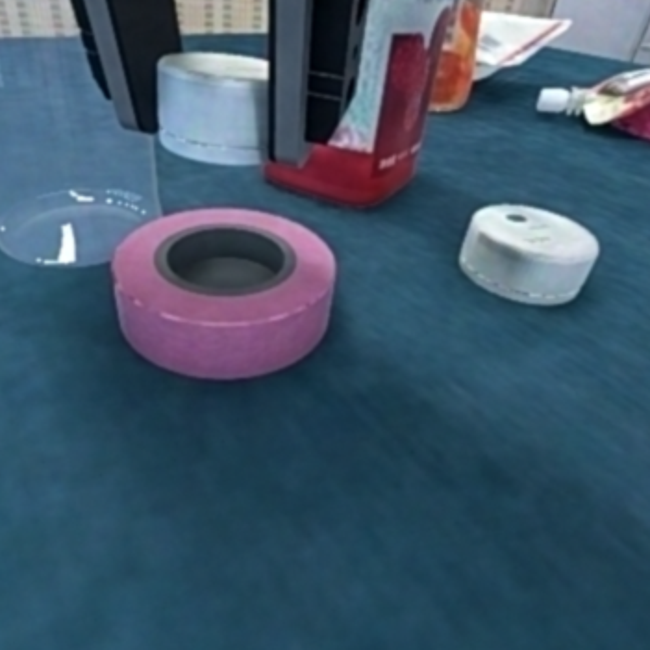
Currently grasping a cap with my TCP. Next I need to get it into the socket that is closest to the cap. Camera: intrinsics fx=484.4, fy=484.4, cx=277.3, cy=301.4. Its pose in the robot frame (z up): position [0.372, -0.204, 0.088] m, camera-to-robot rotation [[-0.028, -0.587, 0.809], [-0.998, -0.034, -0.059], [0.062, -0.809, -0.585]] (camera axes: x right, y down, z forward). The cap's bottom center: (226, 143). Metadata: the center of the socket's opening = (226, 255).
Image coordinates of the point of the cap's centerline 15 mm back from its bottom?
(229, 77)
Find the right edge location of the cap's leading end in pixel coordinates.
(289, 149)
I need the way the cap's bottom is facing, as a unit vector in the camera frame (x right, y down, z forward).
[-0.11, 0.82, 0.56]
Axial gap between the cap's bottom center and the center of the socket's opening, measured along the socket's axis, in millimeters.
31.4 mm
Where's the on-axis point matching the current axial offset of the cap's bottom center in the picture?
(226, 144)
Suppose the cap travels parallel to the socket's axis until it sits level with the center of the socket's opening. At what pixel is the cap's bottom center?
(226, 254)
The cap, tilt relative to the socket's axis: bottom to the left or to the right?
Left
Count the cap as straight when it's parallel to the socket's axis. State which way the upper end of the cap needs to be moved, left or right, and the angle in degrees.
Left, 2.9 degrees
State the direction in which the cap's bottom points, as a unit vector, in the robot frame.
[-0.02, 0.05, -1.00]
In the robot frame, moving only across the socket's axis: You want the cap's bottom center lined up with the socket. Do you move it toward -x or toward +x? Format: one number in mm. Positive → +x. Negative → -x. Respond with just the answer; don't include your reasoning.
-0.5
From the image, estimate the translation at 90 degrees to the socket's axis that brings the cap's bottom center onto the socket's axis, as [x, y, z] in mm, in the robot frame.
[-0.5, -0.1, 0.0]
